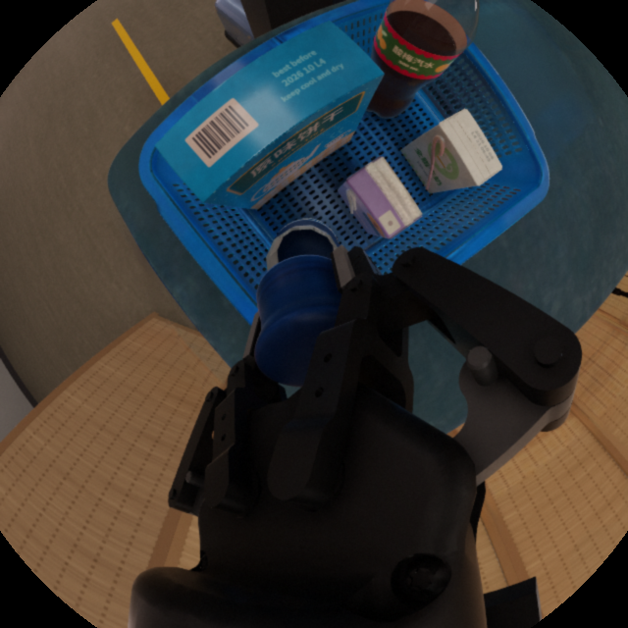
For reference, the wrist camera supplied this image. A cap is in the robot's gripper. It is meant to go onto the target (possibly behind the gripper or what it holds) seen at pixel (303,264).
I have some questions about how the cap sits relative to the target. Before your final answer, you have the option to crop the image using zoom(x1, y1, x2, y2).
zoom(210, 170, 420, 380)
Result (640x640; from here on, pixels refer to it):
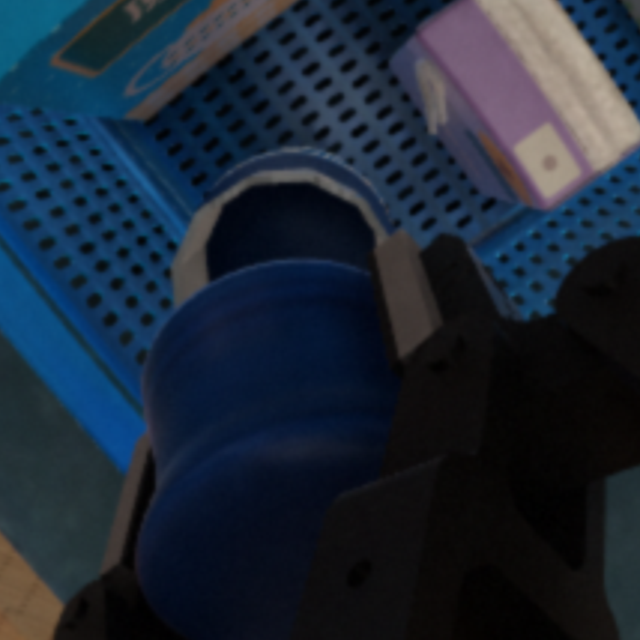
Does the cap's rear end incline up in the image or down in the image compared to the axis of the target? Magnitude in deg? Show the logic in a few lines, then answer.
Leading end at (287, 383)
20 mm back along its center line: (308, 474)
If it were straight, that would be at (283, 425)
The difference has a component of 54.1 px down in the image
At about 6.64 px/mm, that's 54.1 / 6.64 = 8.1 mm
Its rear end leans asin(8.1 / 20) = 24° that way, so its leading end points up in the image
So: 24° down
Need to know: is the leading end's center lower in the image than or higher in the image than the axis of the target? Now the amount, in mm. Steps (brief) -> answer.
Leading end at (287, 383), target at (286, 288)
Gap along the axis ≈ 13.9 mm
Pushed straight on, it lands at (290, 361)
Its miss has a component of 72.5 px down in the image
Scale that way ≈ 5.55 px/mm
Offset = 72.5 / 5.55 = 13.1 mm
So: 13.1 mm lower
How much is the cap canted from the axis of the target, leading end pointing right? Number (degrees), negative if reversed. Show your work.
Leading end at (287, 383)
20 mm back along its center line: (308, 474)
If it were straight, that would be at (283, 425)
The difference has a component of 24.2 px right
At about 7.13 px/mm, that's 24.2 / 7.13 = 3.4 mm
Its rear end leans asin(3.4 / 20) = 10° that way, so its leading end points left
So: -10
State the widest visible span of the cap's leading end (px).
290
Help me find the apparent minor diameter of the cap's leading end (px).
218
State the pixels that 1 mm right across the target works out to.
5.8
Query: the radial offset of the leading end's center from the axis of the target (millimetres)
13.1
